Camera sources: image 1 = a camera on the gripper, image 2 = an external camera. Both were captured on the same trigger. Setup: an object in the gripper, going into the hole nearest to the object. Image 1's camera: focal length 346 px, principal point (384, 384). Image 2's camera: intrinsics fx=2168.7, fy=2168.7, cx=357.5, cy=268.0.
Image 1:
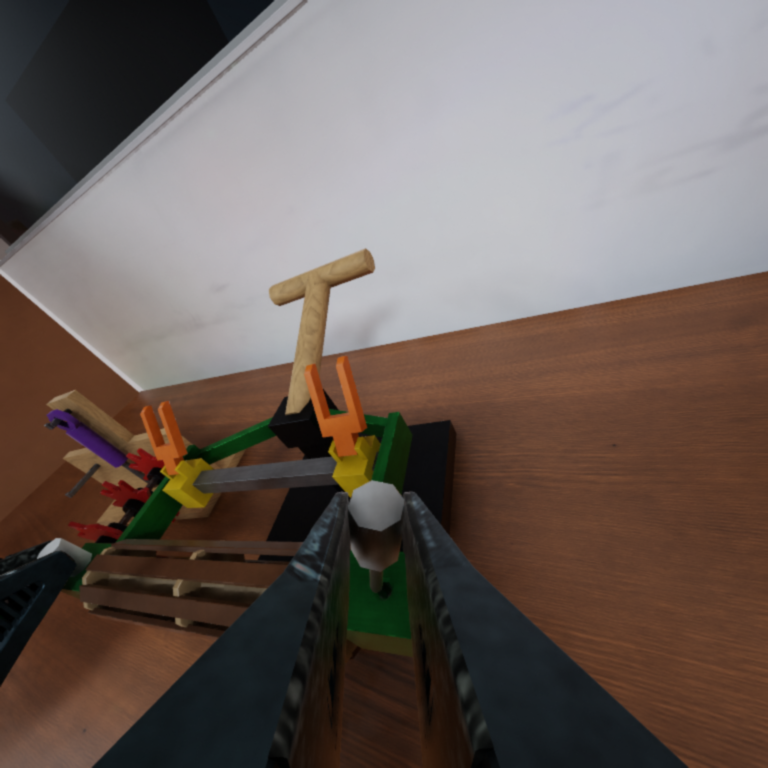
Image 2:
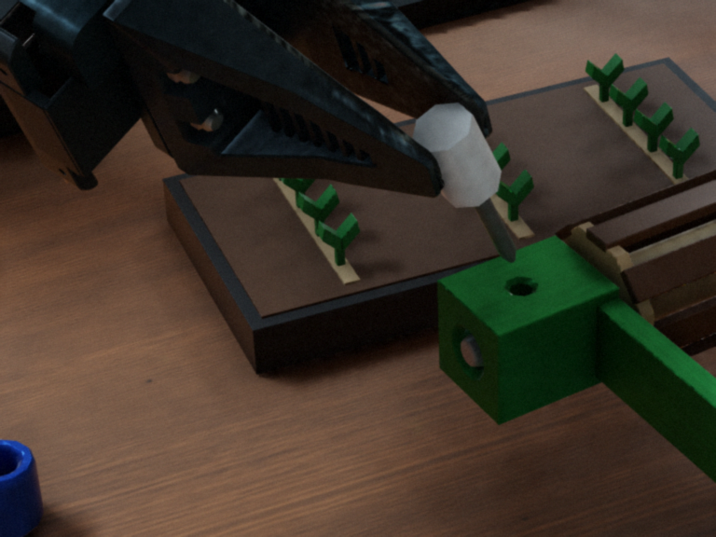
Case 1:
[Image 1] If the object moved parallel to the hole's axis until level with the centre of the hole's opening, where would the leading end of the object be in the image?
(384, 597)
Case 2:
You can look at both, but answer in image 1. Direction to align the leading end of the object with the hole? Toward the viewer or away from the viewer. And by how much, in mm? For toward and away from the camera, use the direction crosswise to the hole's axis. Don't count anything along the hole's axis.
Away, 2.0 mm
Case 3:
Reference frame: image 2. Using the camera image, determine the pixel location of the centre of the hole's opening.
(521, 286)
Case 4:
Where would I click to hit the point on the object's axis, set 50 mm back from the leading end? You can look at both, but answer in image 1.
(376, 512)
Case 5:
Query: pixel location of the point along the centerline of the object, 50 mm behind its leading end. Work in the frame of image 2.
(447, 137)
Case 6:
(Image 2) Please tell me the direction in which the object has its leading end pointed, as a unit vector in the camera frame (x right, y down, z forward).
[0.35, 0.56, 0.75]
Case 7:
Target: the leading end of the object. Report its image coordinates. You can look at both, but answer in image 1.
(376, 590)
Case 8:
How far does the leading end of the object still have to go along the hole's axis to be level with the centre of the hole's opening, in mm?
6.6 mm
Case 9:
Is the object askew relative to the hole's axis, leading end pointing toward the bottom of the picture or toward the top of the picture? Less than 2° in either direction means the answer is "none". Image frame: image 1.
Down
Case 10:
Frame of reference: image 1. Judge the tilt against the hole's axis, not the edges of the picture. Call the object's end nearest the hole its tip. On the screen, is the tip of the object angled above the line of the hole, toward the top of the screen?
No
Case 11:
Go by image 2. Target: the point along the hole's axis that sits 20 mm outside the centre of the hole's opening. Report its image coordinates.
(521, 219)
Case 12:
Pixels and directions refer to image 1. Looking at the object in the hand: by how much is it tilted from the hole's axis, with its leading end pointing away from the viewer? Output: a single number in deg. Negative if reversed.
19
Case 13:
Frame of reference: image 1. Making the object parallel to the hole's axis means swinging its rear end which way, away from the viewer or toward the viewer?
Away
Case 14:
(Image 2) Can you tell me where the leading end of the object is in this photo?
(512, 260)
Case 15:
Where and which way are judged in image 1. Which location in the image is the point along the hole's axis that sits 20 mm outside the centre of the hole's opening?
(359, 566)
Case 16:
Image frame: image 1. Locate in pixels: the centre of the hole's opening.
(383, 589)
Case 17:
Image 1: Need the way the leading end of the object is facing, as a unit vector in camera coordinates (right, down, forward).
[-0.01, 0.78, 0.62]
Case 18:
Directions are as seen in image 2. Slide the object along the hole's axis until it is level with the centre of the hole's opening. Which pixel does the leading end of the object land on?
(512, 282)
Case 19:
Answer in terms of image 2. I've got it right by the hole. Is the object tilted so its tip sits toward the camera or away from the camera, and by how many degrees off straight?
Tip away from the camera, 19°
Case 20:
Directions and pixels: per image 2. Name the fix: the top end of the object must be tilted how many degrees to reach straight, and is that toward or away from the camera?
19 degrees away from the camera
